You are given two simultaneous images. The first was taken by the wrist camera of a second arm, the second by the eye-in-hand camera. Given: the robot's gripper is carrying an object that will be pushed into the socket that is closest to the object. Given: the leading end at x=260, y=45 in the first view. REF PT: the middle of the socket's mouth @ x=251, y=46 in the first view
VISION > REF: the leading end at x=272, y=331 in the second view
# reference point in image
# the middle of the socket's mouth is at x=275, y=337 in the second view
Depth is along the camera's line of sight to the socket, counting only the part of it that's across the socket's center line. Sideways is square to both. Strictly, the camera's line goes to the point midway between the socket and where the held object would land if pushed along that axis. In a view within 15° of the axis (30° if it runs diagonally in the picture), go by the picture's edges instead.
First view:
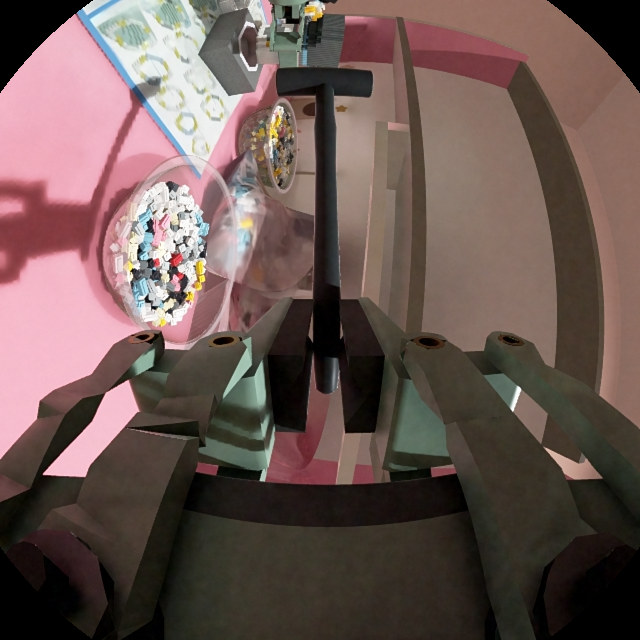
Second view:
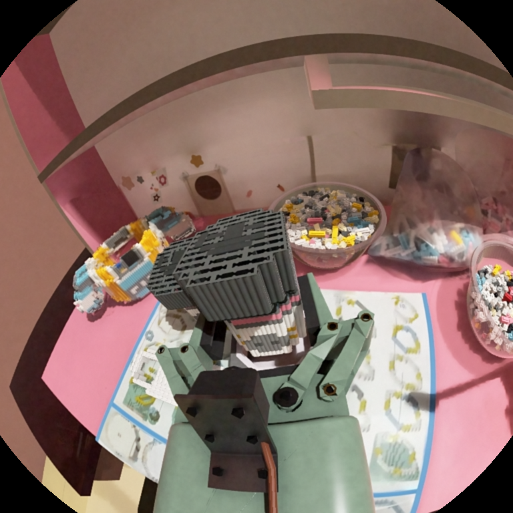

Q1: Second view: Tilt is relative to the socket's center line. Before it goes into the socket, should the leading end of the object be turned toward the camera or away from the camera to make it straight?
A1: away
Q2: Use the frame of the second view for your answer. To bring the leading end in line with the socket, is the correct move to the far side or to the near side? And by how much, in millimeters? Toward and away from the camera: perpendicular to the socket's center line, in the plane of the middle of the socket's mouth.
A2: Near side, 1.0 mm
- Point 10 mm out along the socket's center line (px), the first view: x=258, y=45
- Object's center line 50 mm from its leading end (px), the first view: x=298, y=44
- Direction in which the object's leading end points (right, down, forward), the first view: [-1.00, -0.04, -0.08]
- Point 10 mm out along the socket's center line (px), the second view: x=273, y=332
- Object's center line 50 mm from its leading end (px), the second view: x=257, y=292
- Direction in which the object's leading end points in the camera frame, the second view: [0.28, 0.81, 0.52]
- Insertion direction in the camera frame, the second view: [0.23, 0.69, 0.69]
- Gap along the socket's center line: 12.3 mm
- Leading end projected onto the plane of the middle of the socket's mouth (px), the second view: x=274, y=336
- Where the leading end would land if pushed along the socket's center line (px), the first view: x=251, y=46
